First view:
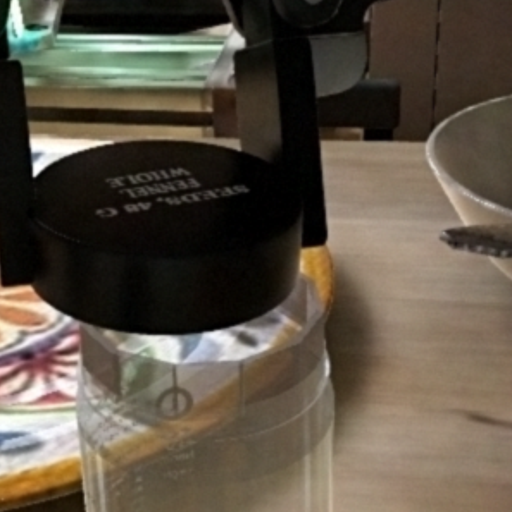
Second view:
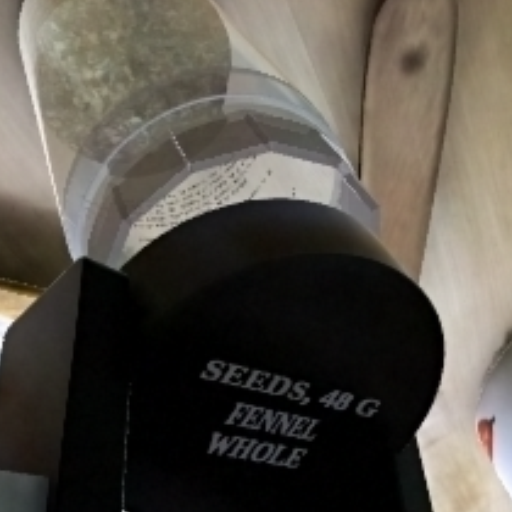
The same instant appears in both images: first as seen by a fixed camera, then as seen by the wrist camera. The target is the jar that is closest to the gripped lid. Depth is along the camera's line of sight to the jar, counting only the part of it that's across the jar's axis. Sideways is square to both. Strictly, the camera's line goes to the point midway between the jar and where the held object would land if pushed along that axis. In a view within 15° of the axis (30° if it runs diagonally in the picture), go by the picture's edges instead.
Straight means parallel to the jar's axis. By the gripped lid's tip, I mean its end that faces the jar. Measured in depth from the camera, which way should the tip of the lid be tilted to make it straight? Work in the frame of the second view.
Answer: Toward the camera
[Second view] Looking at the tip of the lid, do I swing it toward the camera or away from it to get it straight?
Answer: Toward
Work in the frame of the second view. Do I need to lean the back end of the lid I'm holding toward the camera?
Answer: No.
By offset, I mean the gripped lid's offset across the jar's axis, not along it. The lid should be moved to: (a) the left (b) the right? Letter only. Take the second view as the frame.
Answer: b
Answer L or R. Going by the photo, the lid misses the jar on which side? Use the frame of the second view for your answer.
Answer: L
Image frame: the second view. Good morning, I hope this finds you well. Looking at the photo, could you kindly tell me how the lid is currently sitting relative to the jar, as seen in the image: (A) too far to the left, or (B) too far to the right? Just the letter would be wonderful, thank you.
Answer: A
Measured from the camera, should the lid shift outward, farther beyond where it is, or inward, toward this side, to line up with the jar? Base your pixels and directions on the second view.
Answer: Inward
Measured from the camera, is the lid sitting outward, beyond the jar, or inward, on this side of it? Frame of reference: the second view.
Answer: Outward
